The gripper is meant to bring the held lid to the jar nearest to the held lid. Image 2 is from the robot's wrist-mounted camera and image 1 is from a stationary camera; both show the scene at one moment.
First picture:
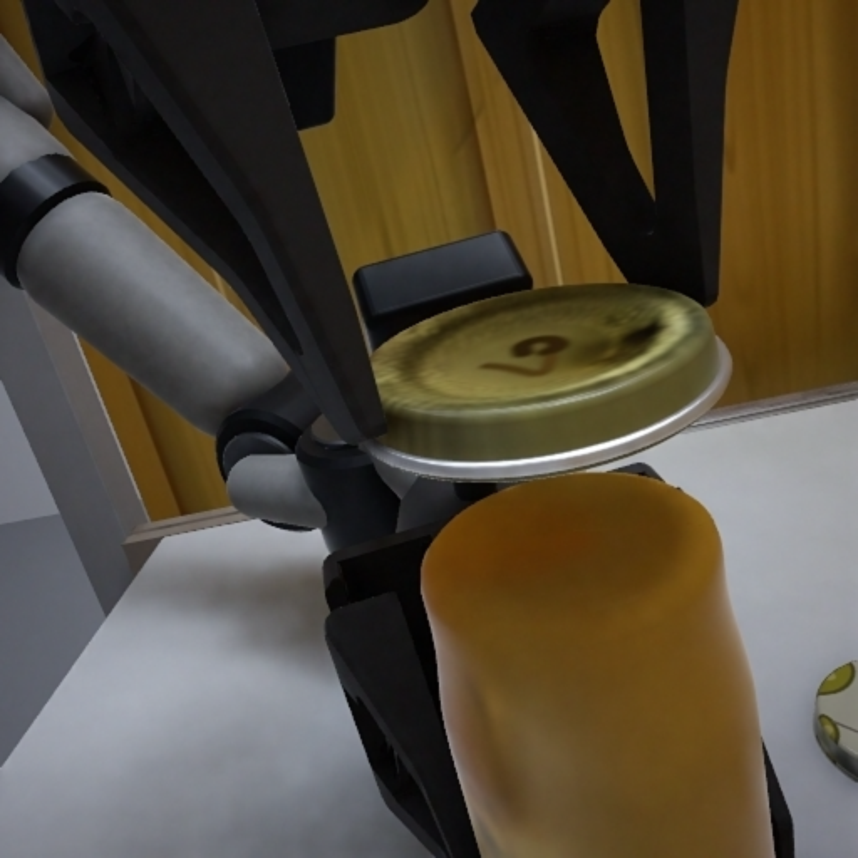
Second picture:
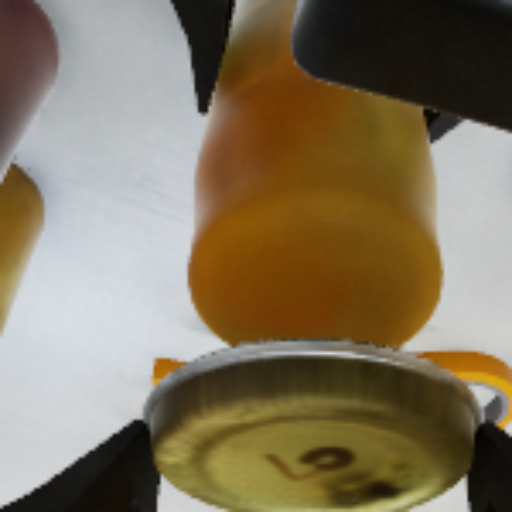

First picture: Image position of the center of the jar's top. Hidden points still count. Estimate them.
(560, 530)
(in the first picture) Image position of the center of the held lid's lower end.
(536, 393)
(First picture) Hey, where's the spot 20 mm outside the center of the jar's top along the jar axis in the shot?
(539, 425)
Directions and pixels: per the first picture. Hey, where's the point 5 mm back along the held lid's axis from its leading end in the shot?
(531, 364)
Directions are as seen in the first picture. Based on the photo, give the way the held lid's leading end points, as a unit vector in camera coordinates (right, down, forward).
[0.21, 0.89, 0.41]
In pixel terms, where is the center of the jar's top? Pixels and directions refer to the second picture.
(315, 304)
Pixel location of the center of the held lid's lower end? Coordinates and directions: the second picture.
(312, 426)
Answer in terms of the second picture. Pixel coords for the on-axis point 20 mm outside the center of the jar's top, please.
(315, 389)
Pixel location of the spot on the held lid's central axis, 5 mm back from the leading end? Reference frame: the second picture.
(312, 451)
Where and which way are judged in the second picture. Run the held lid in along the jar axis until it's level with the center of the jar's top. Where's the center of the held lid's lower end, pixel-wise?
(312, 311)
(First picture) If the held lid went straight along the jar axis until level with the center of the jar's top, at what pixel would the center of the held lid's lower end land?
(564, 536)
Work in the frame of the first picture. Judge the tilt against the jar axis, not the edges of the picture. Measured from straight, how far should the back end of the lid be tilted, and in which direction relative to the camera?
3.8°, away from the camera
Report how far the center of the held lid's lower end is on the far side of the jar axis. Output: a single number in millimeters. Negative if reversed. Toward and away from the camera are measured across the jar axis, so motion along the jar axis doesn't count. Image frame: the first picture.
-2.2
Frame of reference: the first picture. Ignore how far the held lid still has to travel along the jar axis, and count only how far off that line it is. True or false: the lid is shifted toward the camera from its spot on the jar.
True
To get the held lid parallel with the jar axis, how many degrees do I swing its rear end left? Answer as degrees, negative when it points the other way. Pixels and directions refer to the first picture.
+1.4
